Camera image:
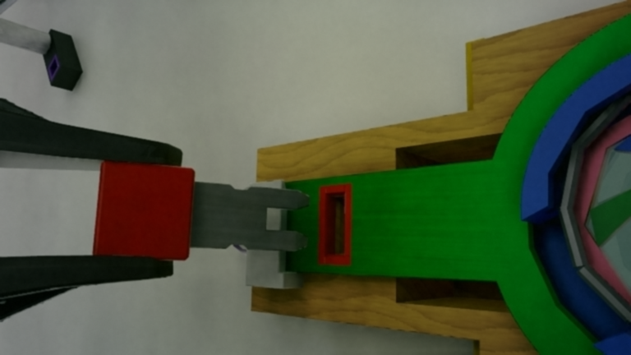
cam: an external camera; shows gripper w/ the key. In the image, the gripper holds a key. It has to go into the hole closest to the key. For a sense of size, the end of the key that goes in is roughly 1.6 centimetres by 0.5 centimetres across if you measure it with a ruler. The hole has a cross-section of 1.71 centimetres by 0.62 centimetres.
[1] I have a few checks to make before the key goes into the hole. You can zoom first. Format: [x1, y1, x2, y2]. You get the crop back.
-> [90, 45, 400, 355]
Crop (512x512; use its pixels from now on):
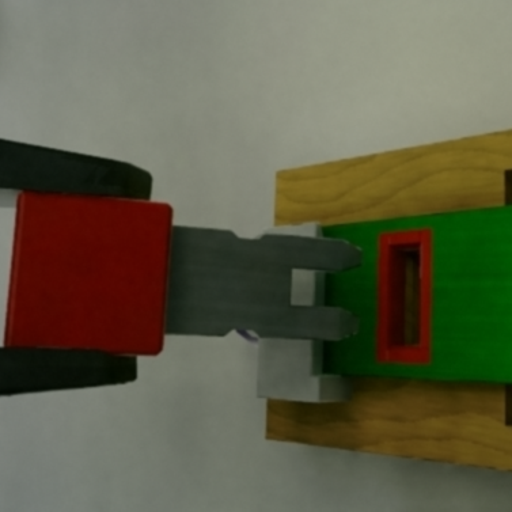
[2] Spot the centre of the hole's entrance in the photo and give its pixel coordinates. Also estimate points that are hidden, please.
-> [403, 296]
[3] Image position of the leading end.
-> [358, 290]
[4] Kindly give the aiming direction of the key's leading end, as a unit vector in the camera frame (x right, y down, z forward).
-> [0.91, 0.09, 0.40]
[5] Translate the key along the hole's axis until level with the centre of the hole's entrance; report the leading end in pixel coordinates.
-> [405, 295]
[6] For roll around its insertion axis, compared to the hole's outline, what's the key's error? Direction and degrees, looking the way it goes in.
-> Clockwise 3°
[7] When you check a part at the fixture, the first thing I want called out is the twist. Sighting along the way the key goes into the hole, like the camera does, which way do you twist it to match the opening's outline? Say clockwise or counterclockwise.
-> counterclockwise
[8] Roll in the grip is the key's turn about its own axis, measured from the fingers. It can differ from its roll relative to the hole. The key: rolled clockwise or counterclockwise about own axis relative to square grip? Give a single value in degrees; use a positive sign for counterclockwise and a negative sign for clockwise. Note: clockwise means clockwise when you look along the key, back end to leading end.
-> -2
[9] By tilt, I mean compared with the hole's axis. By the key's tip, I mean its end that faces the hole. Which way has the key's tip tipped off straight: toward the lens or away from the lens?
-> Toward the lens, by 25°.
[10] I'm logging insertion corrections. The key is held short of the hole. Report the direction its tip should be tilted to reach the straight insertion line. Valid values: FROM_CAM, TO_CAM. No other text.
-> FROM_CAM
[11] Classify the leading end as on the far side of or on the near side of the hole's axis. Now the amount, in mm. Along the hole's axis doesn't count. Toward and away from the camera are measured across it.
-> 0 mm
